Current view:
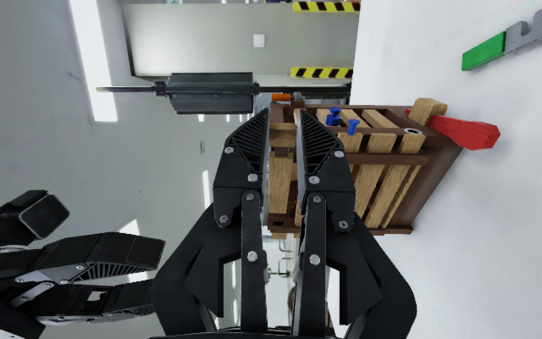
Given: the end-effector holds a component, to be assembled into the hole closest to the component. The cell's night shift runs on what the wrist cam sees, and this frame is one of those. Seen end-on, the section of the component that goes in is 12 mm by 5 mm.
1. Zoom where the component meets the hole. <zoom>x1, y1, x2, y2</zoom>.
<zoom>220, 160, 320, 260</zoom>
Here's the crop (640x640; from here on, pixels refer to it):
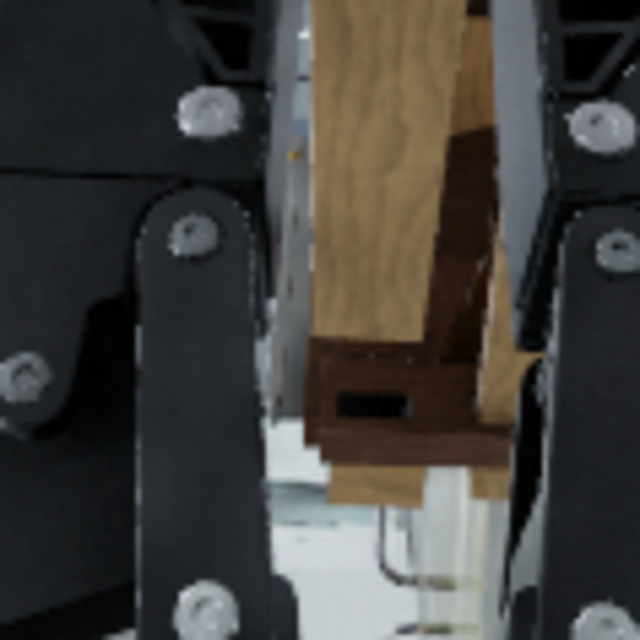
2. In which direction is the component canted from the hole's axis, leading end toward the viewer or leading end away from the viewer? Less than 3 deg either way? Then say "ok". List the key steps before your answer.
If it were straight, the component would be seen about 41° from end-on
It's seen about 28° from end-on
Its tail end leans 41 - 28 = 13° toward the viewer, so its leading end points away from the viewer
Final answer: away
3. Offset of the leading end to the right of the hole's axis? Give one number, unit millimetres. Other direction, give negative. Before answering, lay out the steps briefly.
Leading end at x=367, y=344, hole at x=373, y=405
Gap along the axis ≈ 16.5 mm
Pushed straight in, it lands at x=364, y=395
Its miss has a component of 9.3 px to the left
Scale that way ≈ 4.59 px/mm
Offset = 9.3 / 4.59 = 2.0 mm
Final answer: -2.0
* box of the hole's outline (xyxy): [340, 393, 407, 417]
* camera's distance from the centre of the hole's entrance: 26.8 cm
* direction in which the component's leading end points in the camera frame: [0.00, 0.66, 0.76]
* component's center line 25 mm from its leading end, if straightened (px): x=370, y=258
